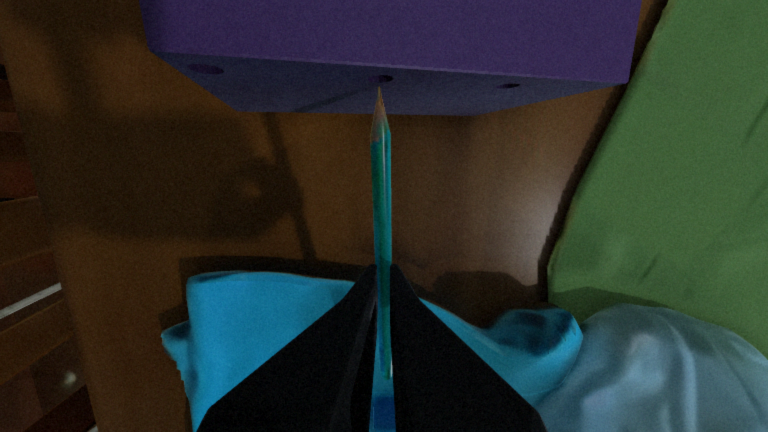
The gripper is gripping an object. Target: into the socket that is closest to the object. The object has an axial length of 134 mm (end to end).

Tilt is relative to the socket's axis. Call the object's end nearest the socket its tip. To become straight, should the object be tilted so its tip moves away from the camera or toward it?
It should be tilted so its tip moves away from the camera.
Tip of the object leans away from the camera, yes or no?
No
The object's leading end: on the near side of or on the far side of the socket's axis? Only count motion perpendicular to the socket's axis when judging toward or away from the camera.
Far side
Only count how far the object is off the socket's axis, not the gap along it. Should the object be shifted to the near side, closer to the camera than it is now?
Yes
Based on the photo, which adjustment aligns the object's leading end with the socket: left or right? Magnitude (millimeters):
0.3 mm right
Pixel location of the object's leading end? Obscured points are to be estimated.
[379, 86]
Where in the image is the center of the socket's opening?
[380, 79]
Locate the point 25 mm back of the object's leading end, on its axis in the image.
[381, 169]
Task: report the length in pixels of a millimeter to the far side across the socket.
0.9
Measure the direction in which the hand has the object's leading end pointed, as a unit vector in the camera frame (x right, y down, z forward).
[-0.02, -0.89, -0.46]
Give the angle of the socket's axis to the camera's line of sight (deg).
77
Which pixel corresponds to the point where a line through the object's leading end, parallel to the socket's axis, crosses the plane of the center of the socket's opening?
[379, 83]
